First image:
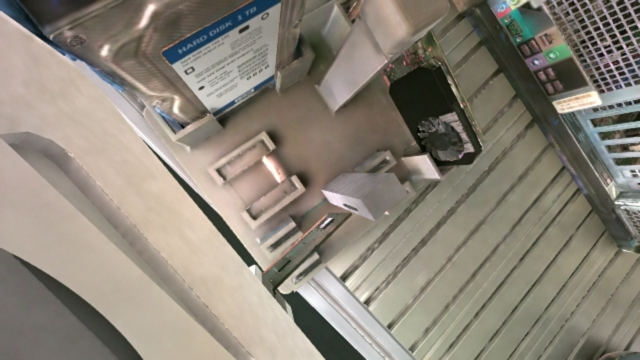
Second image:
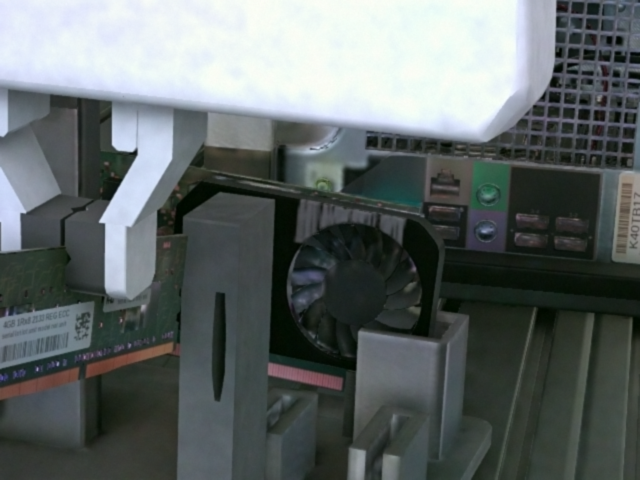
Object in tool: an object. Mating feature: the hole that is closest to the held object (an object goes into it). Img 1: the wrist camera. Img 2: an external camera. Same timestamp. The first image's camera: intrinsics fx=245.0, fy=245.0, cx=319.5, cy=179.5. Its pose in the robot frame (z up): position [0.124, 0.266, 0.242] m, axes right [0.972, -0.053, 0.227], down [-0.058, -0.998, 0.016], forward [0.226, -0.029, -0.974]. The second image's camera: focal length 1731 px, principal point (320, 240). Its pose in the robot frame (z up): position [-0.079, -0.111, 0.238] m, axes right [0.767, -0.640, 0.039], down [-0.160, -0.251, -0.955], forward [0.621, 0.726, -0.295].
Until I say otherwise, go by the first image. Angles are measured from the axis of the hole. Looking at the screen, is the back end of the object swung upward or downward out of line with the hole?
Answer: downward
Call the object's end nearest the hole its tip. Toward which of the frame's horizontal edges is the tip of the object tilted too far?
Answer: Toward the top edge
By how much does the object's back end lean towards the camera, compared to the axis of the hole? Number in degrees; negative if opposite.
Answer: 13
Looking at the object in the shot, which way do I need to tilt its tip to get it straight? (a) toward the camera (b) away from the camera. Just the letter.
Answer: a
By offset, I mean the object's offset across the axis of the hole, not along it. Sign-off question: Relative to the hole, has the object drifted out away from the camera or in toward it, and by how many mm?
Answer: In toward the camera, 19.7 mm
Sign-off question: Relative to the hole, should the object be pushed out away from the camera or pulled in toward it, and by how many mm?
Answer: Out away from the camera, 19.7 mm
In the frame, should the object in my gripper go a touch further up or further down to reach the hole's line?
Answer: down
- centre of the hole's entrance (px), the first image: (349, 207)
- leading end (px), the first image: (339, 213)
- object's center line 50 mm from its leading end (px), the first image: (280, 268)
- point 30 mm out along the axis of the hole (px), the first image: (317, 232)
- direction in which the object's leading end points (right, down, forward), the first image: [0.71, -0.58, 0.40]
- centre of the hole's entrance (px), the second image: (218, 347)
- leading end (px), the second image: (179, 292)
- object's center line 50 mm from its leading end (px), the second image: (104, 306)
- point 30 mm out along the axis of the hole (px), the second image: (176, 385)
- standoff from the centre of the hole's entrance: 12.0 mm
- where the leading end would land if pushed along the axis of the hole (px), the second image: (197, 279)
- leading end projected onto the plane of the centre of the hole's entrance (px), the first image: (353, 202)
